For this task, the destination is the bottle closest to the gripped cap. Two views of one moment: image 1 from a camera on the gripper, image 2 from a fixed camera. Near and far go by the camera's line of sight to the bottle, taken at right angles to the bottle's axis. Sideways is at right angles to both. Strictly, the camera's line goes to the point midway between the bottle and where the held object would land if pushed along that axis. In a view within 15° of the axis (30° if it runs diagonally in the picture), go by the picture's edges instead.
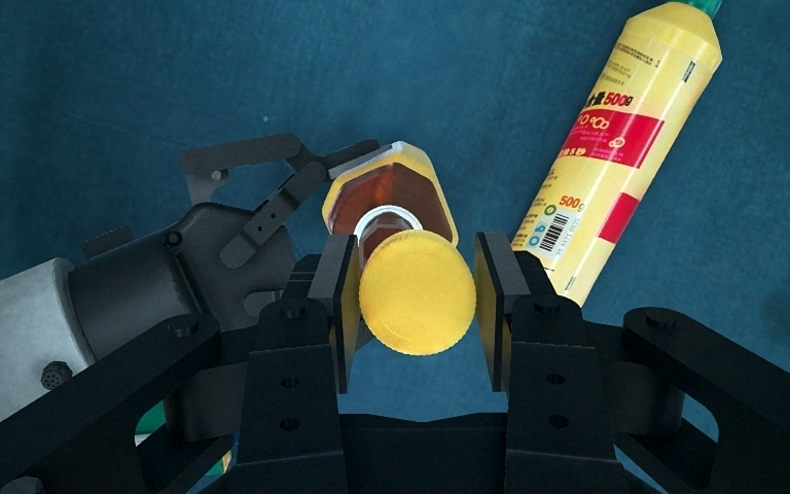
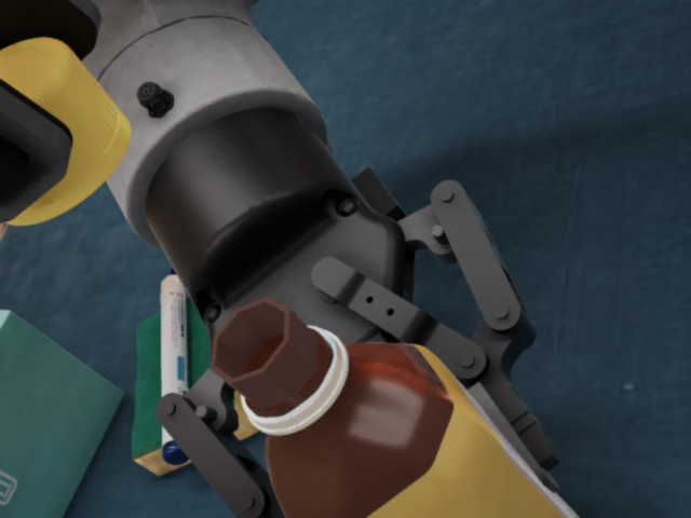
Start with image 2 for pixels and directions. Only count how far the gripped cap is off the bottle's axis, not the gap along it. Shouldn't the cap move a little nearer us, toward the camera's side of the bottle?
No
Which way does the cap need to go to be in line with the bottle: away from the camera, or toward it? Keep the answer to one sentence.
It needs to go away from the camera.
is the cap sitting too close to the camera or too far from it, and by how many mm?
too close to the camera, 13 mm
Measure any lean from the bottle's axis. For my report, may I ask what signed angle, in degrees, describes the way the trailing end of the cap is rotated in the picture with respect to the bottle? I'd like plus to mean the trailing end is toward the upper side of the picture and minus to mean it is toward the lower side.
+5°
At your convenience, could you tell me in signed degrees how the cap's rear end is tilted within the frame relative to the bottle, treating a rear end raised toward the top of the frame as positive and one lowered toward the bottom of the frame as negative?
+5°
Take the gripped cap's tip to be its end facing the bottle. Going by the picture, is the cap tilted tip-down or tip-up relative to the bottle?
tip-down
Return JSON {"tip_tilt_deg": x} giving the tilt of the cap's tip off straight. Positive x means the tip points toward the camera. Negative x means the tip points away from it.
{"tip_tilt_deg": -4}
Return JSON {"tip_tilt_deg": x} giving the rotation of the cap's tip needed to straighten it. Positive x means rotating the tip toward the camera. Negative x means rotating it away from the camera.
{"tip_tilt_deg": 4}
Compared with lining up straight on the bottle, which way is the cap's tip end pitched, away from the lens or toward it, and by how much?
Away from the lens, 4°
